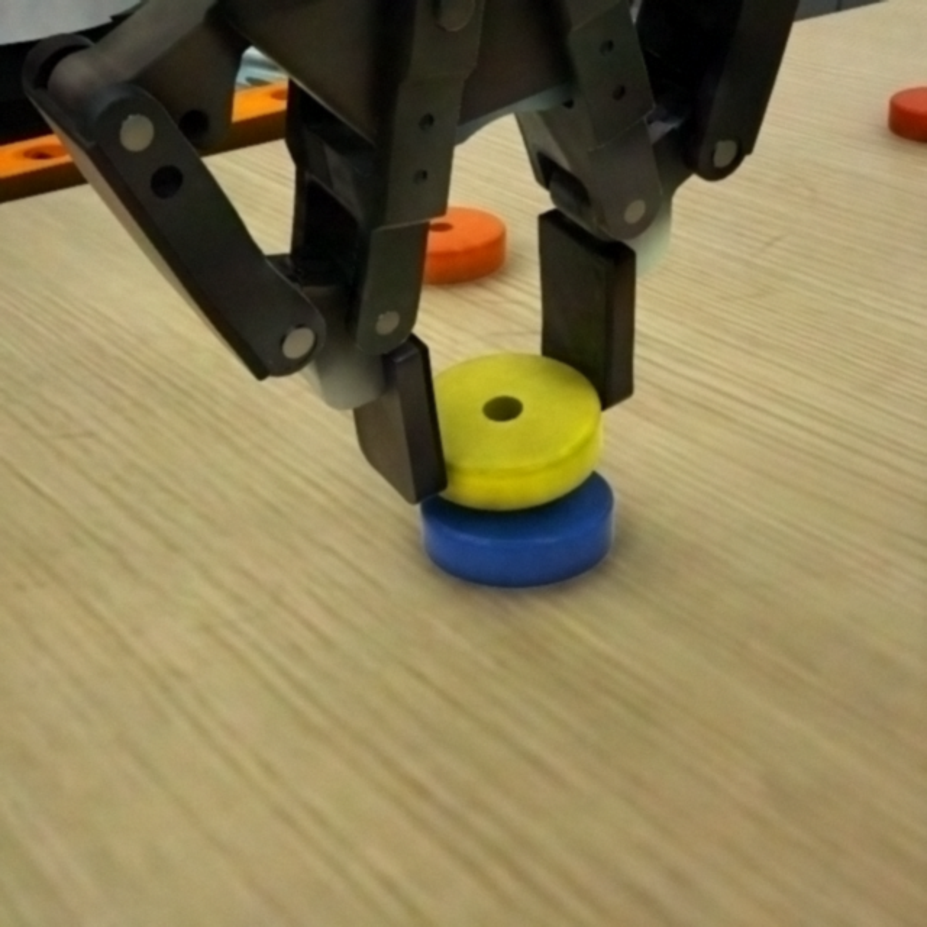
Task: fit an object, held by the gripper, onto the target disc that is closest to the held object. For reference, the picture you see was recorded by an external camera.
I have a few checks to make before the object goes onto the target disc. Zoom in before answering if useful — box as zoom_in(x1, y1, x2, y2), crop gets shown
zoom_in(290, 310, 710, 730)
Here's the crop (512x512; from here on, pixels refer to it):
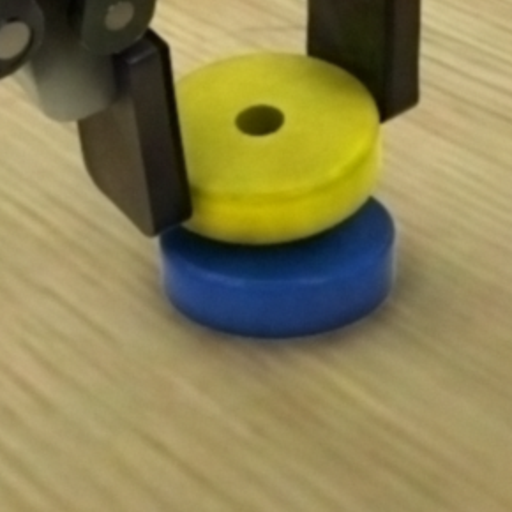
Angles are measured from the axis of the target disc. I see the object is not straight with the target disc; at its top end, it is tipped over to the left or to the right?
It is tipped to the left.
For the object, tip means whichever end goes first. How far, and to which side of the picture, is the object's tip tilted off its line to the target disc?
3° to the right
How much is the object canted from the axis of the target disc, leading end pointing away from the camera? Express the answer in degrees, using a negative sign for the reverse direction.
13
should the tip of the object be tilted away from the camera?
no
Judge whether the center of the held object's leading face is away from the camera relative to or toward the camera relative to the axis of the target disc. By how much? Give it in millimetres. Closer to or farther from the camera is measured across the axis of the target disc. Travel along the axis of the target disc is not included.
away, 5.7 mm
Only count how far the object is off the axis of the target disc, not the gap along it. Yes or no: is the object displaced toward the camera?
No
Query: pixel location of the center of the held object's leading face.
(265, 170)
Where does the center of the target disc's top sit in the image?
(276, 224)
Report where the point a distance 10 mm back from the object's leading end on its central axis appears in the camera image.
(261, 121)
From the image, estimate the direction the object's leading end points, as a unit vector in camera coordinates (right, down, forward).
[0.09, 0.76, 0.64]
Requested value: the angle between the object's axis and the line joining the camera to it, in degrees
50 degrees
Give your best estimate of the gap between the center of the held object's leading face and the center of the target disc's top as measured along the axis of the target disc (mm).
6.7 mm
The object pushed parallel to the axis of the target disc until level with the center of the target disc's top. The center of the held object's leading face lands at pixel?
(266, 207)
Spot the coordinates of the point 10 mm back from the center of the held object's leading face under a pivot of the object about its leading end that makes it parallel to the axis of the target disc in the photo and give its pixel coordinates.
(263, 113)
